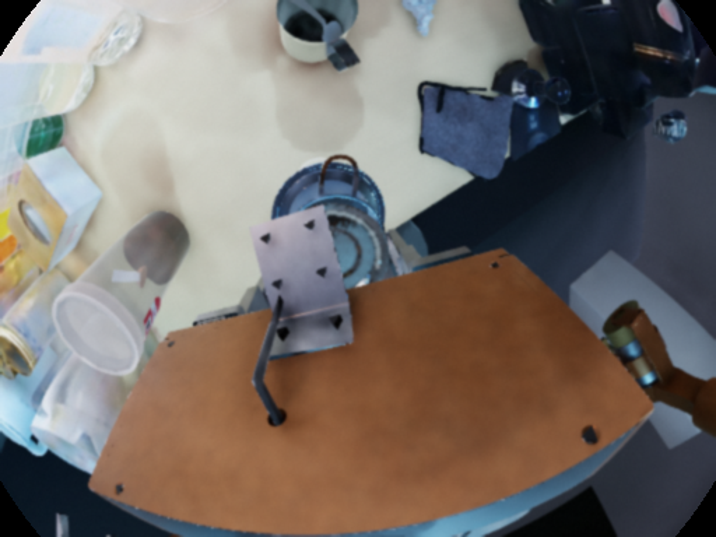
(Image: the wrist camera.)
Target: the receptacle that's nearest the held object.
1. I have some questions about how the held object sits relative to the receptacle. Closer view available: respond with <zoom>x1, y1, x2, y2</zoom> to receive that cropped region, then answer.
<zoom>260, 150, 430, 320</zoom>
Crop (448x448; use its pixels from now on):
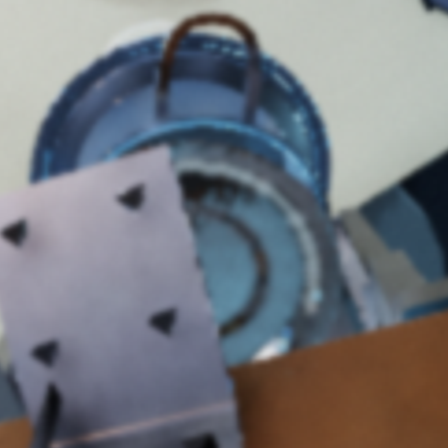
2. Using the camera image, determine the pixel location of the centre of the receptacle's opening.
x=199, y=246
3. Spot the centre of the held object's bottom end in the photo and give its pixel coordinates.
x=191, y=274
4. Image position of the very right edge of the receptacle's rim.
x=321, y=217
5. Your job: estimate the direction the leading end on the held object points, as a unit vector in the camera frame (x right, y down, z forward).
[-0.07, -0.49, 0.87]
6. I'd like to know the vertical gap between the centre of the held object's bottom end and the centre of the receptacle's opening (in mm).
8
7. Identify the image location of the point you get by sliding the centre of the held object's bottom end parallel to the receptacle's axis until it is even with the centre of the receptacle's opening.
x=188, y=259
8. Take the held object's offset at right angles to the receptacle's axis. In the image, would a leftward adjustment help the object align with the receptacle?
No
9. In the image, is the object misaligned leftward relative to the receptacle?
Yes
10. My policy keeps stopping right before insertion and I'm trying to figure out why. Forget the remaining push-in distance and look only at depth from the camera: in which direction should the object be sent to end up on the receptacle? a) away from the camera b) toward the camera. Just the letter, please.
b
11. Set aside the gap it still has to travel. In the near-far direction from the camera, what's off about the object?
It's too far from the camera.
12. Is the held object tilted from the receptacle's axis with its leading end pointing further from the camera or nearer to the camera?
further
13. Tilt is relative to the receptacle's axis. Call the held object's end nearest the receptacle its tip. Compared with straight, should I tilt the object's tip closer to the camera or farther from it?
Closer to the camera.
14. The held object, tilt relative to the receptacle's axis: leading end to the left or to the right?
right
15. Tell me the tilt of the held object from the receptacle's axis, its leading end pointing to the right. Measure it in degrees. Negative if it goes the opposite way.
6
